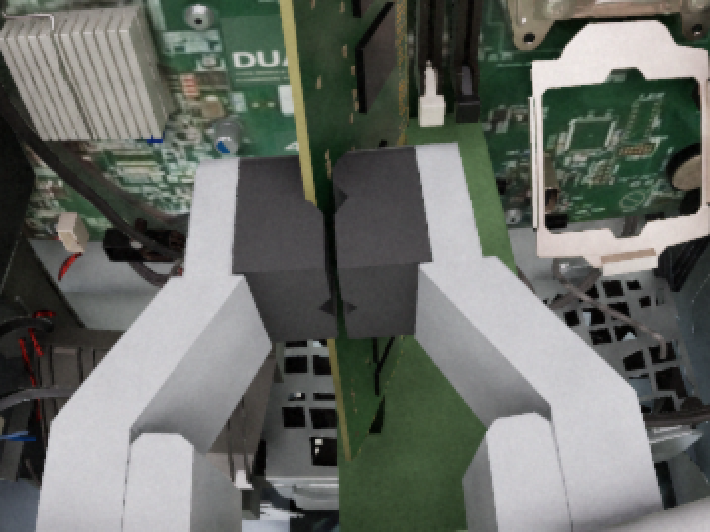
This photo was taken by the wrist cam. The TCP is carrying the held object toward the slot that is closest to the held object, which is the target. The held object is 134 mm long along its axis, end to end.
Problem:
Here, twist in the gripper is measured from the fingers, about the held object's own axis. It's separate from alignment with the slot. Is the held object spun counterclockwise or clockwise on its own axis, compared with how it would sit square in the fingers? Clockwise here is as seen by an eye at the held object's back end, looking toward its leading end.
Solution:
clockwise
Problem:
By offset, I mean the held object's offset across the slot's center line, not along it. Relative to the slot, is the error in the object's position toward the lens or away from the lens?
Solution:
Toward the lens
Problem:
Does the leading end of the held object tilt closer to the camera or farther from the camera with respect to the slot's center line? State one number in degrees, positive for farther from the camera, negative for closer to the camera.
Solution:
-7
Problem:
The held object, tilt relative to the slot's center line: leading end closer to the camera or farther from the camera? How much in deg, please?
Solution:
7° closer
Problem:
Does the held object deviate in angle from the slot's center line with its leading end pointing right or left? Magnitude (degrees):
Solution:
1° right
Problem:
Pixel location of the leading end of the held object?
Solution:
(377, 403)
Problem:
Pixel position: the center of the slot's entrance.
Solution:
(370, 364)
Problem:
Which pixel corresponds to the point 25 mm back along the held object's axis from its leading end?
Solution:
(374, 341)
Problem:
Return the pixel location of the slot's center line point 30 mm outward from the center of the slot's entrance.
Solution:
(369, 305)
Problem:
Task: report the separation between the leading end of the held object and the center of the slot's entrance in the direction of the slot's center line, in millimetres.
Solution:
13
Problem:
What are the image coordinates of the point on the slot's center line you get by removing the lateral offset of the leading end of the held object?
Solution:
(370, 340)
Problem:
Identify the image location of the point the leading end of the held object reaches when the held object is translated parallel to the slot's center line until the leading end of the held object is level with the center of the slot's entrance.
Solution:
(377, 422)
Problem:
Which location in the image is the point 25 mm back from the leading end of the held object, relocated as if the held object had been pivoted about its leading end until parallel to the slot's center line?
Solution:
(377, 355)
